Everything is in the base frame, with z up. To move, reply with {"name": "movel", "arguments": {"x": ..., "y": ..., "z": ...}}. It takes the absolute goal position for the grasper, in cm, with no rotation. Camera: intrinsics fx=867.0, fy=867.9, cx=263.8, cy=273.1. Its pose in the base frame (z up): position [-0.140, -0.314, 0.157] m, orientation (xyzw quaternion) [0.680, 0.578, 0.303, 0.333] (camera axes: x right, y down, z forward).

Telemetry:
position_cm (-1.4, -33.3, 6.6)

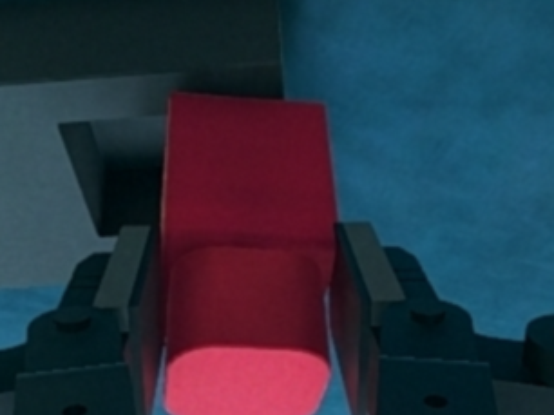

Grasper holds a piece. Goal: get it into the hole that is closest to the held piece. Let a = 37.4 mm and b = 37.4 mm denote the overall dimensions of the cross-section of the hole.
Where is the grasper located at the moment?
(-1.4, -33.3, 6.6)
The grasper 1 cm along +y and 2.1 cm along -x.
{"name": "movel", "arguments": {"x": -3.5, "y": -32.3, "z": 6.6}}
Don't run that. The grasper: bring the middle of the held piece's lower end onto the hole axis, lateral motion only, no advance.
{"name": "movel", "arguments": {"x": -0.8, "y": -35.1, "z": 6.6}}
